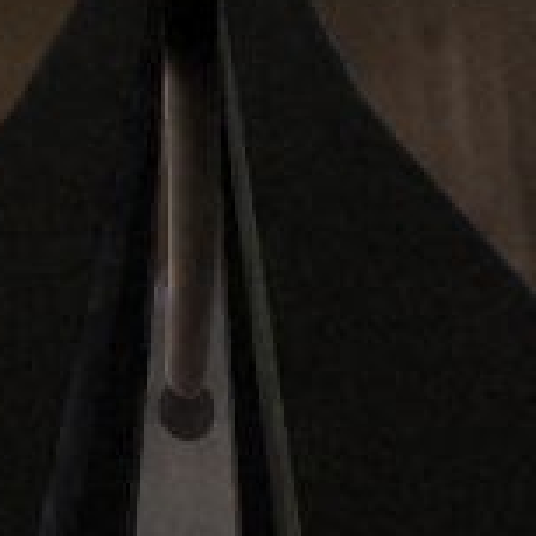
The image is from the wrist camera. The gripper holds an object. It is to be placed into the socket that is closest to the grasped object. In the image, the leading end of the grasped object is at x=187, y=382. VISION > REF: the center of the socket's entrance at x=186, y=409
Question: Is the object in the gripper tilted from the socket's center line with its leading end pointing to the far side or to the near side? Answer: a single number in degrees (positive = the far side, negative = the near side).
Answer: -1

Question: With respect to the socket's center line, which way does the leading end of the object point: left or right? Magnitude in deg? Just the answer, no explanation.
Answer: Left, 1°

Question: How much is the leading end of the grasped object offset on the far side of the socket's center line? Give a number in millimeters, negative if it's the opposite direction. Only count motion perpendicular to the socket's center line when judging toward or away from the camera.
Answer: -1.9

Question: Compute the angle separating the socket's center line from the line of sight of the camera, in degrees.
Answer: 21°

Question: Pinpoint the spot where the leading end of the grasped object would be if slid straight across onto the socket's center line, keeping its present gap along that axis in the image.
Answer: x=184, y=365

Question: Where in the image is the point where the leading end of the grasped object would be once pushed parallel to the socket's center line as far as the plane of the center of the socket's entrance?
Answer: x=188, y=426
